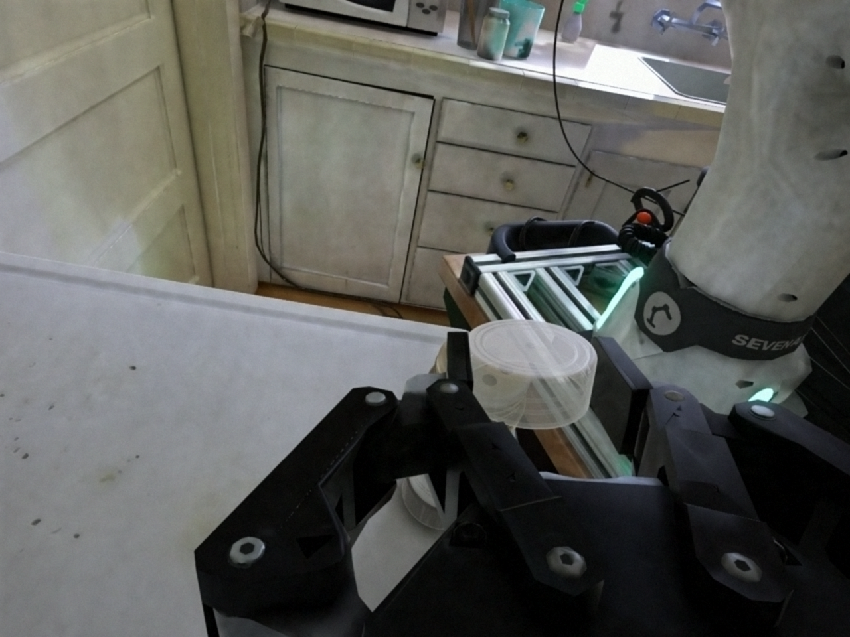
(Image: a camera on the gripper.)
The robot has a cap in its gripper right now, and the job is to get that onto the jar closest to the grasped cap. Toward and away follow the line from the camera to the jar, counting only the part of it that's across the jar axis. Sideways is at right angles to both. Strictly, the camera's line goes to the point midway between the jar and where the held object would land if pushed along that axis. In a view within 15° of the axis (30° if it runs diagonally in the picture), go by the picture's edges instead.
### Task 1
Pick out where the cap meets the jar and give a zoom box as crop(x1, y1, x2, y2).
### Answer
crop(350, 260, 720, 630)
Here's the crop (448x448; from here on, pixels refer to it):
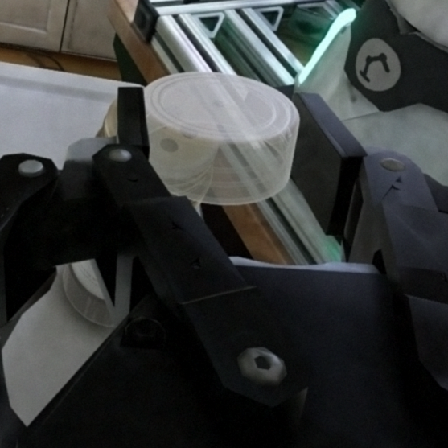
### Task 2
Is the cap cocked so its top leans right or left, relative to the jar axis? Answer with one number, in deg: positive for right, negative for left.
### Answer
-13
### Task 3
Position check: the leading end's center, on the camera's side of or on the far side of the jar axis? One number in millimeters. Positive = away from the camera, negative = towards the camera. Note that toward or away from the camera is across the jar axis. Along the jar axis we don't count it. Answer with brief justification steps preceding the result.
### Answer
Leading end at [210, 158], jar at [163, 124]
Gap along the axis ≈ 16.3 mm
Pushed straight on, it lands at [195, 193]
Its miss has a component of 51.4 px towards the camera
Scale that way ≈ 2.23 px/mm
Offset = 51.4 / 2.23 = 23.0 mm
Answer: -23.0
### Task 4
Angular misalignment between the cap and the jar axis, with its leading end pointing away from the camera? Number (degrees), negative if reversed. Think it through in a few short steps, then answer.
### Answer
Leading end at [210, 158]
10 mm back along its center line: [214, 128]
If it were straight, that would be at [220, 135]
The difference has a component of 5.4 px away from the camera
At about 2.42 px/mm, that's 5.4 / 2.42 = 2.2 mm
Its top leans asin(2.2 / 10) = 13° that way, so its leading end points towards the camera
Answer: -13
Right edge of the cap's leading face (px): [289, 174]
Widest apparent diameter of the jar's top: 117 px
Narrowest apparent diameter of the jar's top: 80 px
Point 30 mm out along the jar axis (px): [186, 57]
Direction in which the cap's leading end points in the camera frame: [-0.02, 0.91, 0.41]
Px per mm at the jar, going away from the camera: 2.0
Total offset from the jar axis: 28.7 mm
